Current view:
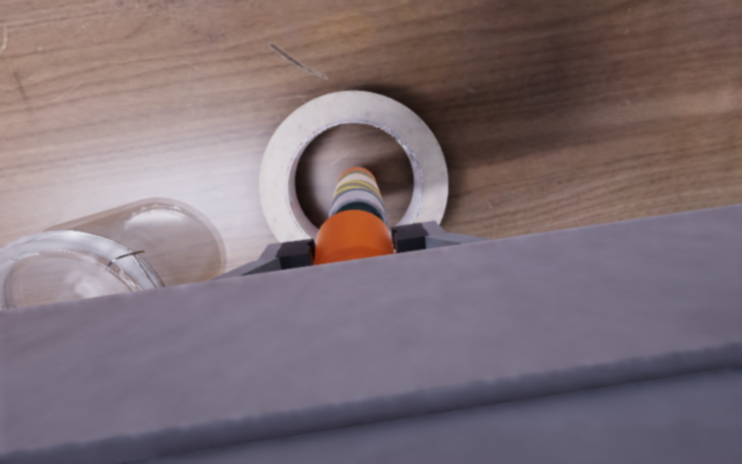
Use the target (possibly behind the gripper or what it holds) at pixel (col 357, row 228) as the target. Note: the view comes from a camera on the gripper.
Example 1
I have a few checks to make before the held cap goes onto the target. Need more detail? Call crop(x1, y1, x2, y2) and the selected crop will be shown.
crop(300, 170, 450, 320)
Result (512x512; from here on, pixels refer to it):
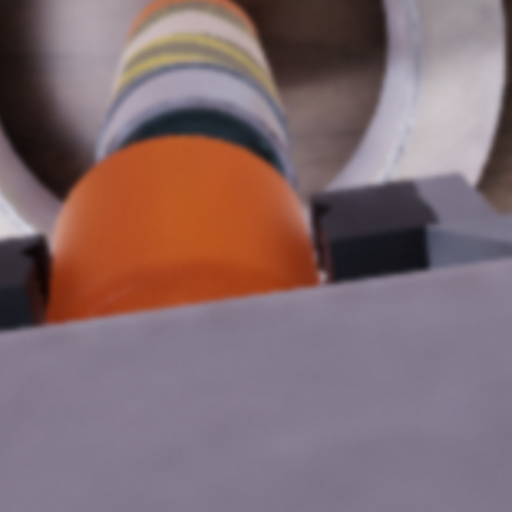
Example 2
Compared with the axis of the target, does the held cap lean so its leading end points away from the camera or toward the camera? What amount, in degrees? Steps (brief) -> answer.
If it were straight, the held cap would be seen about 19° from end-on
It's seen about 31° from end-on
Its tail end leans 31 - 19 = 12° away from the camera, so its leading end points toward the camera
=> 12 degrees toward
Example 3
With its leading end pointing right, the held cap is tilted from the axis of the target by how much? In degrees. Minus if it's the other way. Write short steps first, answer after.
Leading end at [181, 250]
10 mm back along its center line: [185, 303]
If it were straight, that would be at [181, 283]
The difference has a component of 4.6 px right
At about 10.35 px/mm, that's 4.6 / 10.35 = 0.4 mm
Its tail end leans asin(0.4 / 10) = 2° that way, so its leading end points left
=> -2
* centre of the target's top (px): [196, 198]
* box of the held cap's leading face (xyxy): [53, 134, 308, 353]
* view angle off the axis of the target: 17 degrees
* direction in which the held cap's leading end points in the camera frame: [-0.08, -0.49, 0.87]
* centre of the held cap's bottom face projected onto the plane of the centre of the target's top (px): [182, 198]
